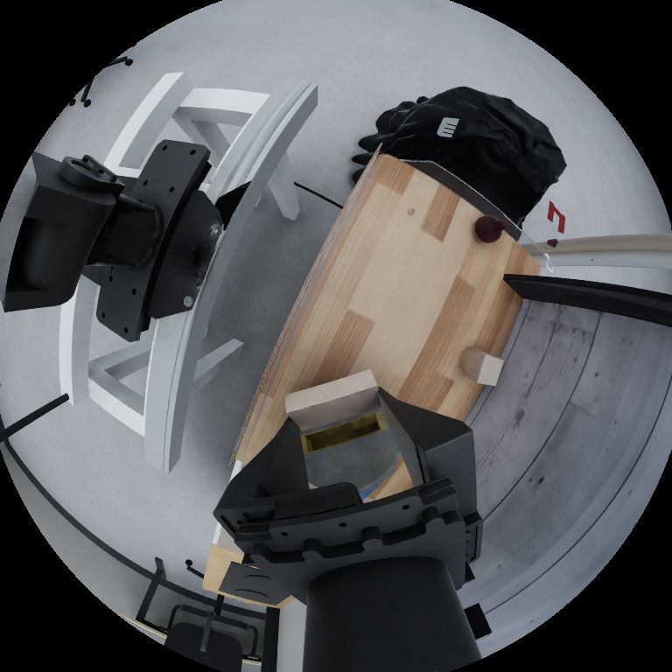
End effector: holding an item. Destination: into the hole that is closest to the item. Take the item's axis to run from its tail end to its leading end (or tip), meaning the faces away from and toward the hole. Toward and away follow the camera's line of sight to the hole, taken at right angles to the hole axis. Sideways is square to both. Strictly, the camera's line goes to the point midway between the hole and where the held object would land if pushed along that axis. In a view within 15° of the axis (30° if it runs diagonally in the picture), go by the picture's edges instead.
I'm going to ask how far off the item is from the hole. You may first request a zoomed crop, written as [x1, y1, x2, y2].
[270, 360, 440, 530]
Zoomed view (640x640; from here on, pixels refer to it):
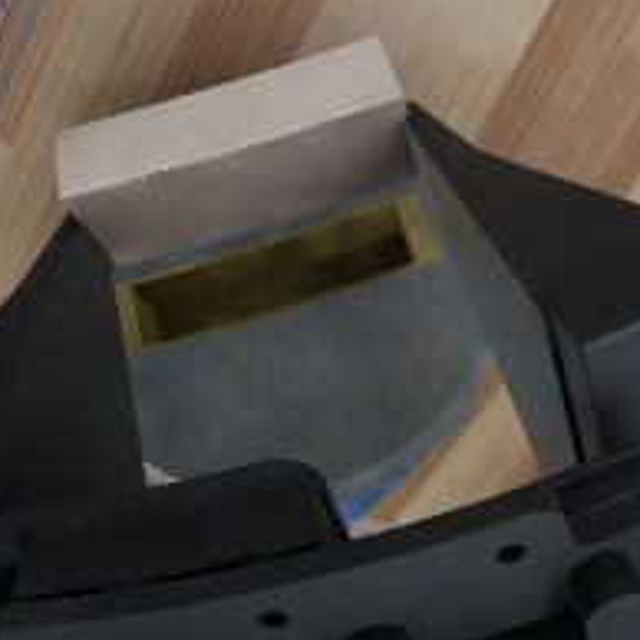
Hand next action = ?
Tilt the item's tail end 3.4° toward the viewer, pivoting on its leading end. Shift the item 6.0 mm to the left and 4.2 mm toward the viewer. Then slide it straight in.
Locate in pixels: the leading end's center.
[259, 197]
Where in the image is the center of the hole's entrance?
[270, 277]
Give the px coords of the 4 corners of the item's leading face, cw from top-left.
[108, 208], [399, 120], [421, 179], [116, 270]
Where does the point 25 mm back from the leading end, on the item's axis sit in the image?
[226, 127]
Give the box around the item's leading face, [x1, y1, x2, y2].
[108, 120, 421, 270]
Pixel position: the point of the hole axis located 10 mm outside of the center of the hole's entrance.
[260, 260]
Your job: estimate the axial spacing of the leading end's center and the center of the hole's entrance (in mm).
26.8 mm
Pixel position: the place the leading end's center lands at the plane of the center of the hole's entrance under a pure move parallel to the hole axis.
[286, 248]
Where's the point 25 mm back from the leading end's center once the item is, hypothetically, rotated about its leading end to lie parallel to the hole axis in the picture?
[227, 135]
